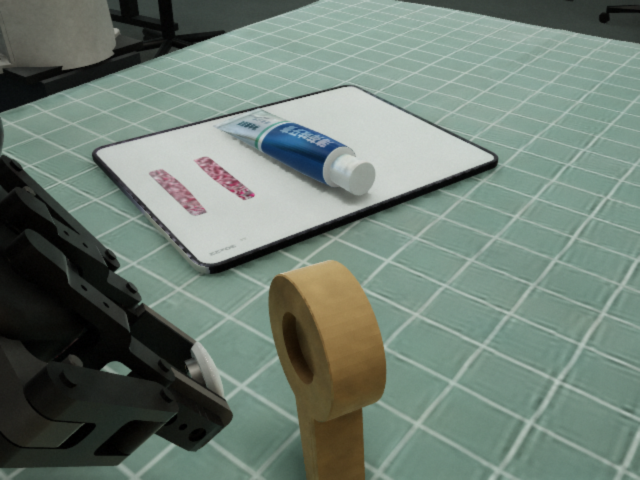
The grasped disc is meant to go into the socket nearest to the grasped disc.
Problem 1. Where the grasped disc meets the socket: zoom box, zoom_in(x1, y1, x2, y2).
zoom_in(150, 260, 330, 440)
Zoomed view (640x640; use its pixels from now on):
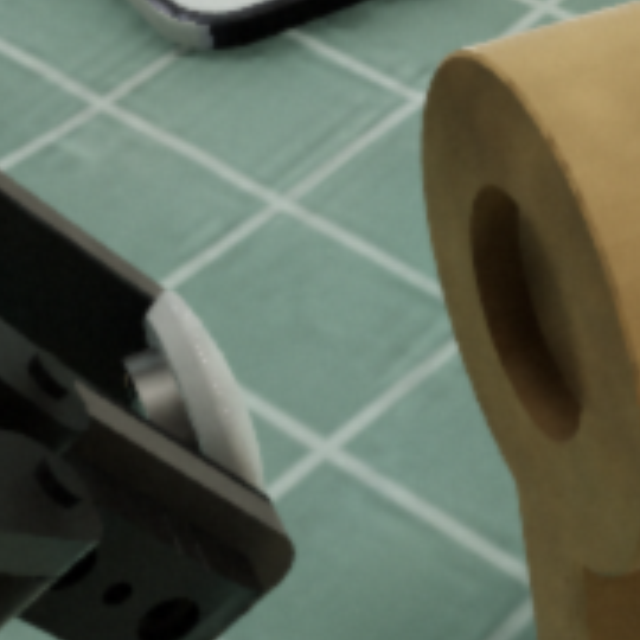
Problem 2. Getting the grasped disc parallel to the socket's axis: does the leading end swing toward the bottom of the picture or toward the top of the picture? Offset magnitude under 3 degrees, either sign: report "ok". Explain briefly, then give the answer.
Leading end at (242, 403)
10 mm back along its center line: (157, 438)
If it were straight, that would be at (156, 432)
The difference has a component of 6.7 px toward the bottom of the picture
At about 9.18 px/mm, that's 6.7 / 9.18 = 0.7 mm
Its tail end leans asin(0.7 / 10) = 4° that way, so its leading end points toward the top of the picture
=> down
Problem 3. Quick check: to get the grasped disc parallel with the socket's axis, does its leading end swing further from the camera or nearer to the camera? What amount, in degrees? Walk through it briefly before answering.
If it were straight, the grasped disc would be seen about 79° from end-on
It's seen about 84° from end-on
Its tail end leans 84 - 79 = 5° further from the camera, so its leading end points nearer to the camera
=> further, 5 degrees
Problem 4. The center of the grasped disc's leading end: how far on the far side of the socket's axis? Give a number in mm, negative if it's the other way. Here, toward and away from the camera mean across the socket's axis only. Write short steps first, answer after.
Leading end at (242, 403), socket at (523, 313)
Gap along the axis ≈ 35.7 mm
Pushed straight in, it lands at (533, 308)
Its miss has a component of 10.3 px nearer to the camera
Scale that way ≈ 2.59 px/mm
Offset = 10.3 / 2.59 = 4.0 mm
=> -4.0
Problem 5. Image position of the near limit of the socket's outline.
(564, 300)
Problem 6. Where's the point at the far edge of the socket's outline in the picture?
(487, 325)
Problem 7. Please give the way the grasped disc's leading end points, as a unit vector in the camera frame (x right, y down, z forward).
[0.89, -0.32, 0.31]
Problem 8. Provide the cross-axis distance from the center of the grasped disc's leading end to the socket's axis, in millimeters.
4.0 mm
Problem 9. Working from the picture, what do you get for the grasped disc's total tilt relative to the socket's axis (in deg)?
6 degrees
